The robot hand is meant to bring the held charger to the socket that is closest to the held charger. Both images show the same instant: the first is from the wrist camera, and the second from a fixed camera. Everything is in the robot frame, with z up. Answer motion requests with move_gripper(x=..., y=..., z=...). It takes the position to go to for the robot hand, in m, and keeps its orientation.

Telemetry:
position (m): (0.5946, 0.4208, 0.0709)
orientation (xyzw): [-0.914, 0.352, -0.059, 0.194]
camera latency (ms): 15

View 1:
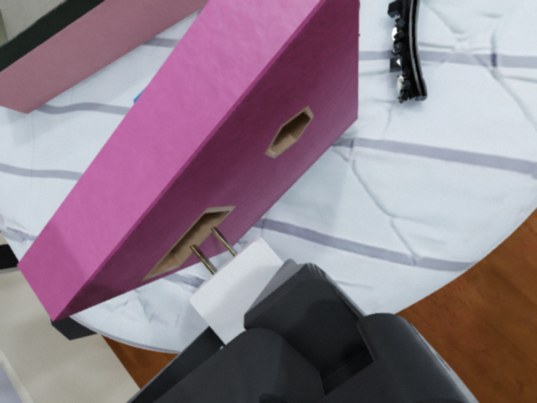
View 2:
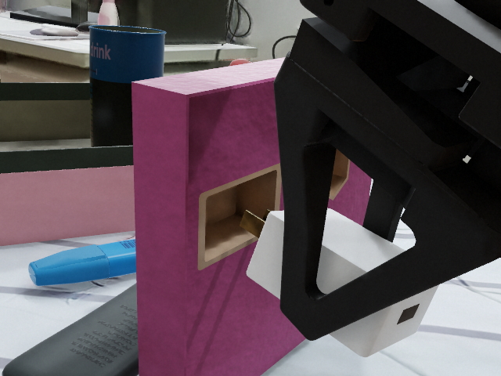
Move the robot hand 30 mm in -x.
move_gripper(x=0.5646, y=0.4208, z=0.0709)
